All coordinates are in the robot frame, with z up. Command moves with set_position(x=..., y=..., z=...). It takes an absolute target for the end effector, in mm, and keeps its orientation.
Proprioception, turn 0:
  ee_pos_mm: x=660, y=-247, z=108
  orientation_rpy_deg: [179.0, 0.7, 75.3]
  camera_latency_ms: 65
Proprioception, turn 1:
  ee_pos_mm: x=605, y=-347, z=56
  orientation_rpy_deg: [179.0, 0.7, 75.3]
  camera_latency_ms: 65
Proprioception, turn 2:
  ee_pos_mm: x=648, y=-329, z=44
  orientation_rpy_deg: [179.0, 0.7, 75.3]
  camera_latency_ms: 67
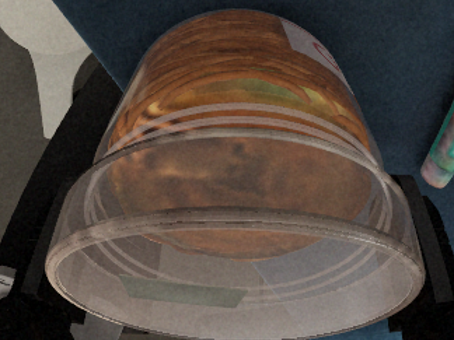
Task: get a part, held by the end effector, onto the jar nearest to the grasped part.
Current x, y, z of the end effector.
x=648, y=-329, z=44
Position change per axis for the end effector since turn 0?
x=-12, y=-82, z=-64
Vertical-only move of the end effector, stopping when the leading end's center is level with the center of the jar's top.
set_position(x=648, y=-329, z=39)
